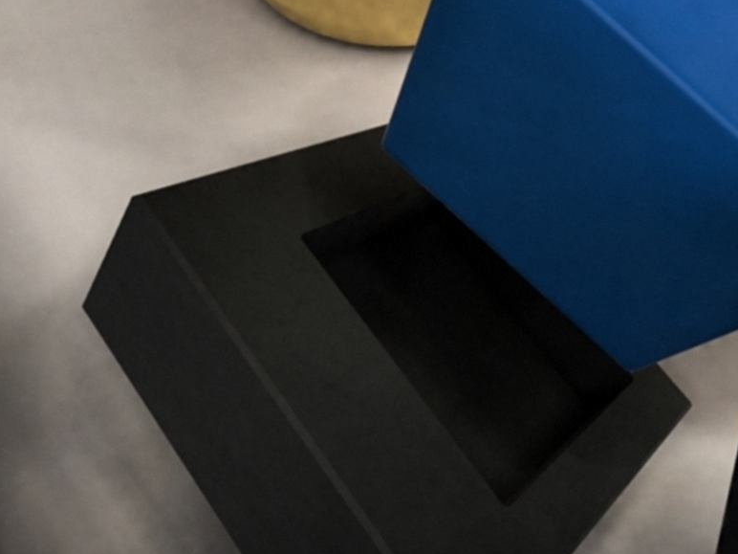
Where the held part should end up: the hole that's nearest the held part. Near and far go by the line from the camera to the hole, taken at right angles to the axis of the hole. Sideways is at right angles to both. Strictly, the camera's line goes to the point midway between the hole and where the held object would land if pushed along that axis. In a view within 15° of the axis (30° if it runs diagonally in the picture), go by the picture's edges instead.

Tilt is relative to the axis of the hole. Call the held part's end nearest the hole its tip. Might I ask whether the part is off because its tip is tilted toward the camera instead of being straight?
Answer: No
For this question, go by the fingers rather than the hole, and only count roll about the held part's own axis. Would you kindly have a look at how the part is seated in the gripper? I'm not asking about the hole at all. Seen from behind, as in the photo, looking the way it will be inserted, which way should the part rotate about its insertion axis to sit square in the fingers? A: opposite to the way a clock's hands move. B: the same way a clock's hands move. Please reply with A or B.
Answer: B
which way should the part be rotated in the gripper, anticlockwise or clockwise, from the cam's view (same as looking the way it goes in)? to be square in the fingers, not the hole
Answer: clockwise
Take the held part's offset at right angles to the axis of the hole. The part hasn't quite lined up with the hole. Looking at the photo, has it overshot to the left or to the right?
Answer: It has overshot to the left.
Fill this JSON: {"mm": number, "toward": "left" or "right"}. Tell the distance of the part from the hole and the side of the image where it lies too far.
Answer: {"mm": 3.1, "toward": "left"}
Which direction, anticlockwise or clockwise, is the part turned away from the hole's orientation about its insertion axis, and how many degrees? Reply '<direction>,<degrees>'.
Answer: anticlockwise,13.9
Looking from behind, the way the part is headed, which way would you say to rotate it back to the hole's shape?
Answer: Clockwise.
